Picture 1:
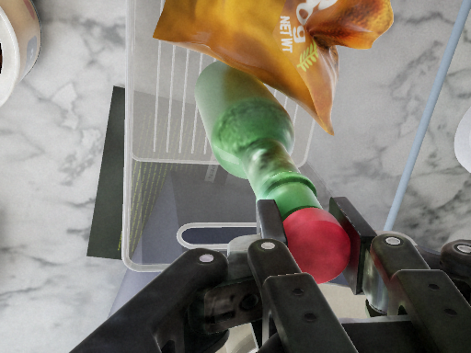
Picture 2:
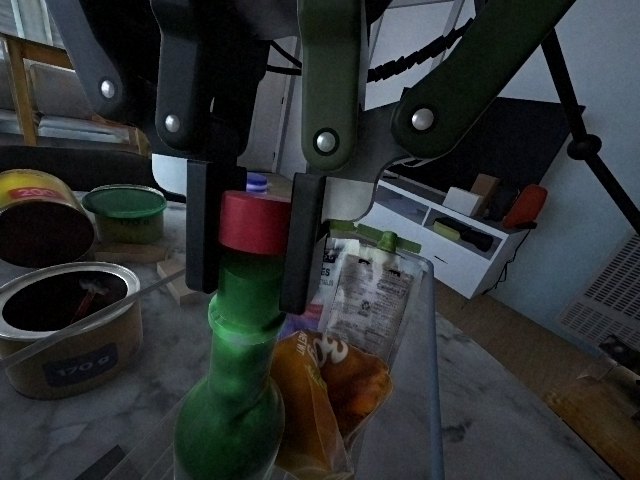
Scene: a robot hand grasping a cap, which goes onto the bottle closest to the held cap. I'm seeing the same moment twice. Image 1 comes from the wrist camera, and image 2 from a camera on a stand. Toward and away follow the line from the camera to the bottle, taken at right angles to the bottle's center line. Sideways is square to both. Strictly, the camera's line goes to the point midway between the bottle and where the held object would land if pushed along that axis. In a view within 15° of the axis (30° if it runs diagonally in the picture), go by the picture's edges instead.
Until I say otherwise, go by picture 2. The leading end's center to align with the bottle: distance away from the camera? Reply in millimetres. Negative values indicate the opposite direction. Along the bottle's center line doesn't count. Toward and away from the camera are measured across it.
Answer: -0.1
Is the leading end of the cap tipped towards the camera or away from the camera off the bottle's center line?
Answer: towards
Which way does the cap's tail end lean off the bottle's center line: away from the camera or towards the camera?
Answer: away
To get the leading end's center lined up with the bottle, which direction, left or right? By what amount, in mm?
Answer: left, 0.4 mm
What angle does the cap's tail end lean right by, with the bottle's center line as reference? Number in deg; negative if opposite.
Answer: -1
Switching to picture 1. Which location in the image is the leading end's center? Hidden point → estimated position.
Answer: (308,237)
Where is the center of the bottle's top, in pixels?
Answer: (302,228)
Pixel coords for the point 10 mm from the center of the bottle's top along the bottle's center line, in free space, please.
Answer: (311,244)
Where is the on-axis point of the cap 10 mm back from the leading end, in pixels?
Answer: (315,249)
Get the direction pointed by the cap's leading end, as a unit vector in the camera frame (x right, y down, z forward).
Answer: [-0.07, -0.28, 0.96]
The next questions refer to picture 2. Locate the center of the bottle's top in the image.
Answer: (256,260)
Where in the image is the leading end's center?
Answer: (261,243)
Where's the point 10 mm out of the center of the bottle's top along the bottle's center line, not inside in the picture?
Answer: (261,231)
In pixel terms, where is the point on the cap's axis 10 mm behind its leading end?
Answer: (265,210)
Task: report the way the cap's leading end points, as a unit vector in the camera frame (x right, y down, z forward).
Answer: [-0.17, 0.97, 0.20]
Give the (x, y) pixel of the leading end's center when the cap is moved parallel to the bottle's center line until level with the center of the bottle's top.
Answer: (258,260)
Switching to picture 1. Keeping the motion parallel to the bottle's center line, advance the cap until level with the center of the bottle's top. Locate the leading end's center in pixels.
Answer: (303,228)
